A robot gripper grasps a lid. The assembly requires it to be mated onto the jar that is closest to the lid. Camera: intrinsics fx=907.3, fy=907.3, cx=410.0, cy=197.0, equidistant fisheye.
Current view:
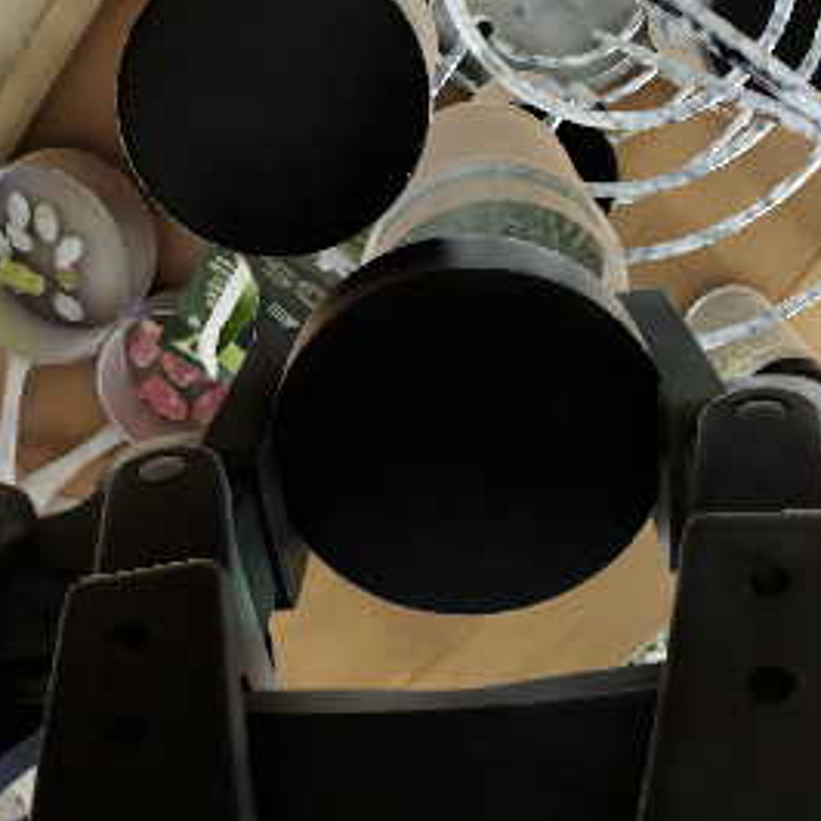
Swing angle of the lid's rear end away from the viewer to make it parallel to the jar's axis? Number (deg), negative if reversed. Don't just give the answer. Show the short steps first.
If it were straight, the lid would be seen about 27° from end-on
It's seen about 28° from end-on
Its rear end leans 28 - 27 = 1° away from the viewer, so its leading end points toward the viewer
Answer: -1

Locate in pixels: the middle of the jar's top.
[493, 298]

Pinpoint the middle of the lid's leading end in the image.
[468, 411]

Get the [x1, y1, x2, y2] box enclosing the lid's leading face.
[284, 233, 651, 558]

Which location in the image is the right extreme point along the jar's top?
[629, 288]

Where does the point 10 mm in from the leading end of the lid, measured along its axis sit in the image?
[471, 452]

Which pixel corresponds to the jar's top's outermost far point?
[501, 420]

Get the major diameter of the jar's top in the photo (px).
273 px

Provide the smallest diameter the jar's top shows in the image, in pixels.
253 px

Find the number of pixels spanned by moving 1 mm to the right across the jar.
6.3

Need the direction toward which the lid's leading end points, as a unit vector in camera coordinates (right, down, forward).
[0.03, -0.24, 0.97]

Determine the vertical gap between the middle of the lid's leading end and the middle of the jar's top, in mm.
38.2 mm

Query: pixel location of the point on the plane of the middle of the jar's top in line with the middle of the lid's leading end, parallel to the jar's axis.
[466, 300]

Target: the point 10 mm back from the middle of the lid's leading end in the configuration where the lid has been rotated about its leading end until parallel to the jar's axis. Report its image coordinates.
[469, 452]
